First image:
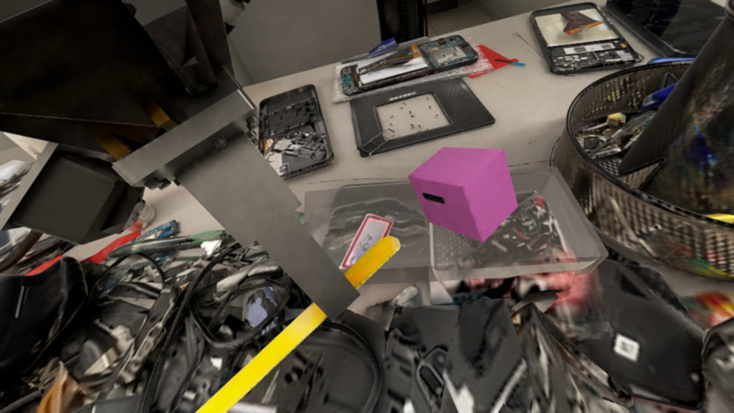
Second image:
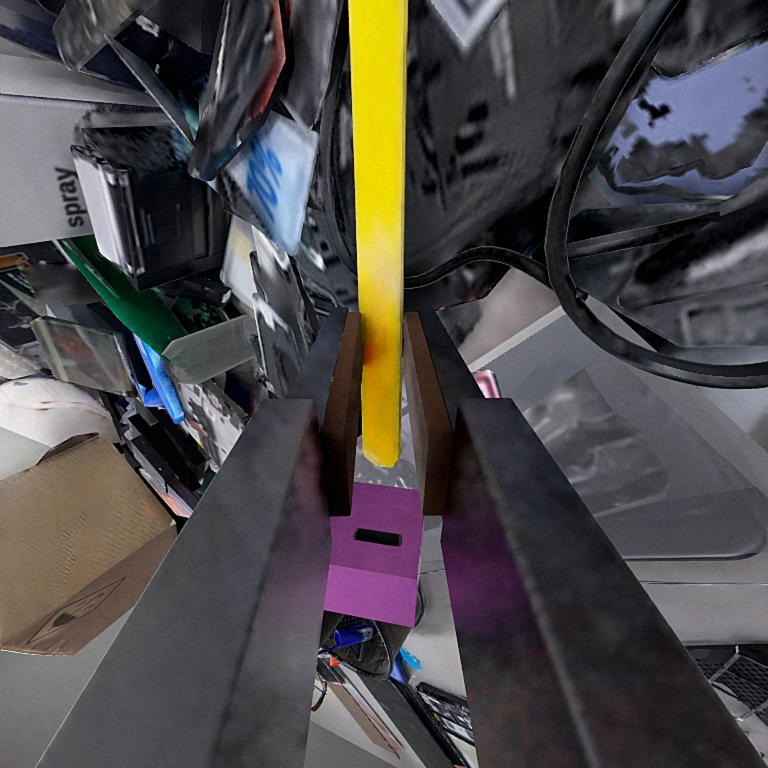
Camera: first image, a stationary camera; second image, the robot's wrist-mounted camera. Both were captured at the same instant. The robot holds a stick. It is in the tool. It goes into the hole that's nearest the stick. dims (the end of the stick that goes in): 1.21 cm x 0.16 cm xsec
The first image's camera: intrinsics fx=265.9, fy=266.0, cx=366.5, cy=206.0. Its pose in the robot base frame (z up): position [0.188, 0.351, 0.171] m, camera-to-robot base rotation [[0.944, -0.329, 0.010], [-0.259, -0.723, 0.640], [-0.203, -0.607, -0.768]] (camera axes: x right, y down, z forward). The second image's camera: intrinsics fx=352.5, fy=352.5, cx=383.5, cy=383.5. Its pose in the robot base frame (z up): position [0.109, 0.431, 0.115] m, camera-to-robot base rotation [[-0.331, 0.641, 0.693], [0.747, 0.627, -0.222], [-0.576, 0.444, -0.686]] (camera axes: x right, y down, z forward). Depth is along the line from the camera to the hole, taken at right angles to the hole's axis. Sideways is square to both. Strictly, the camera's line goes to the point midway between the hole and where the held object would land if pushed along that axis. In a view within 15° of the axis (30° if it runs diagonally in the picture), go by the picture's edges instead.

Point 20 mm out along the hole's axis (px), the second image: (375, 496)
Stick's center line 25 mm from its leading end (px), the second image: (379, 395)
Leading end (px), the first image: (396, 237)
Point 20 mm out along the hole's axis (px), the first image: (406, 221)
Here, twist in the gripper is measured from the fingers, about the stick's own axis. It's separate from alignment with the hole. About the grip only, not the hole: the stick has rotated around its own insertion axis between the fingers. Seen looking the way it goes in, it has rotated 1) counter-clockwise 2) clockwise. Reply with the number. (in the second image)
2
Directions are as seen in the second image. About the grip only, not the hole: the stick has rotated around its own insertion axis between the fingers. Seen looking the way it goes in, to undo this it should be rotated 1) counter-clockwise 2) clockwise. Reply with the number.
1
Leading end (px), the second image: (380, 466)
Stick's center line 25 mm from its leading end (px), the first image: (360, 272)
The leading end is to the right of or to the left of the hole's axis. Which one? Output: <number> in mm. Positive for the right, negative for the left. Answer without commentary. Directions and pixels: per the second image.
1.6
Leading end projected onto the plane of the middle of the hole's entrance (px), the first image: (434, 203)
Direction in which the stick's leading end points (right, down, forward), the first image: [0.73, -0.63, 0.26]
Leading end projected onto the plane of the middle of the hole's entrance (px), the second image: (382, 527)
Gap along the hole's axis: 28.6 mm
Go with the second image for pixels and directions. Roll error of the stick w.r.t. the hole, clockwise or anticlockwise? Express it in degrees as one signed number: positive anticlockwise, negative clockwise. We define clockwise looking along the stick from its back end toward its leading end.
-15.5
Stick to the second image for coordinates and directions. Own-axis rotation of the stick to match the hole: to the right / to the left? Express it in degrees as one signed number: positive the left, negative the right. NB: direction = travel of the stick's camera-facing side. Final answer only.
-15.5
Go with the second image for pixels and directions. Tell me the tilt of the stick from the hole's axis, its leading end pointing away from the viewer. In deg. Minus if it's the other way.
-1.6
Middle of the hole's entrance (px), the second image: (377, 537)
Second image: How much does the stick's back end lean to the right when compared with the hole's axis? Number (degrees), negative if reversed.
0.8
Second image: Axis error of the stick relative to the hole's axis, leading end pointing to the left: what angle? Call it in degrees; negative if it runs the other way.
0.8
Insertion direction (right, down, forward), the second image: [0.02, 0.85, 0.53]
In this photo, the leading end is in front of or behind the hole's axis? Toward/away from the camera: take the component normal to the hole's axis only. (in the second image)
Behind
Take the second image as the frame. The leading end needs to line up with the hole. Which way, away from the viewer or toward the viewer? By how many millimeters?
3.7 mm toward
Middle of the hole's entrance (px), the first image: (433, 198)
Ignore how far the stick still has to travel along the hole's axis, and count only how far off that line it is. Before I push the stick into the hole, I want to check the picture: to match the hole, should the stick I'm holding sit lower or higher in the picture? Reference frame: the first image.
higher
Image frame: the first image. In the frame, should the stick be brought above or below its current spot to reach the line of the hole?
Above
